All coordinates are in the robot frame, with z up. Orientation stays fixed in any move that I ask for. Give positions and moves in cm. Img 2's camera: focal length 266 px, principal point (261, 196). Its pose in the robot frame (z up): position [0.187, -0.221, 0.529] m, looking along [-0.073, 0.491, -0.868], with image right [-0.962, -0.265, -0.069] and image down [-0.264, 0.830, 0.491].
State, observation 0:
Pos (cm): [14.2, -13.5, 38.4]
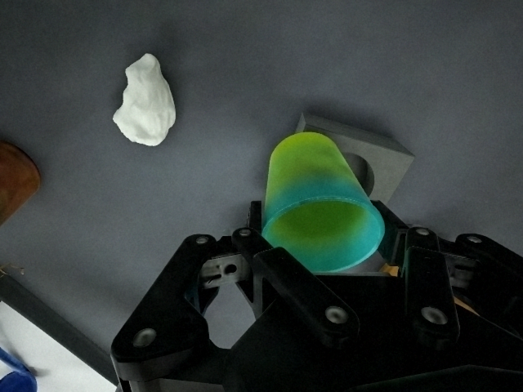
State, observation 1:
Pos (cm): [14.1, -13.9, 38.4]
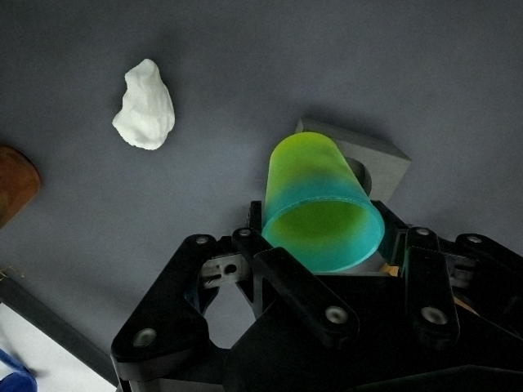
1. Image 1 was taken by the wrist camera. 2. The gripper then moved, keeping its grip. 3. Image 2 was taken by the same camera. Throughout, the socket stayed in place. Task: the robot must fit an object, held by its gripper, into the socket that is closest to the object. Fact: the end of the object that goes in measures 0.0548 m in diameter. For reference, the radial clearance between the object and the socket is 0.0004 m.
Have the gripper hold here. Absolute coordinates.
[14.1, -13.9, 38.4]
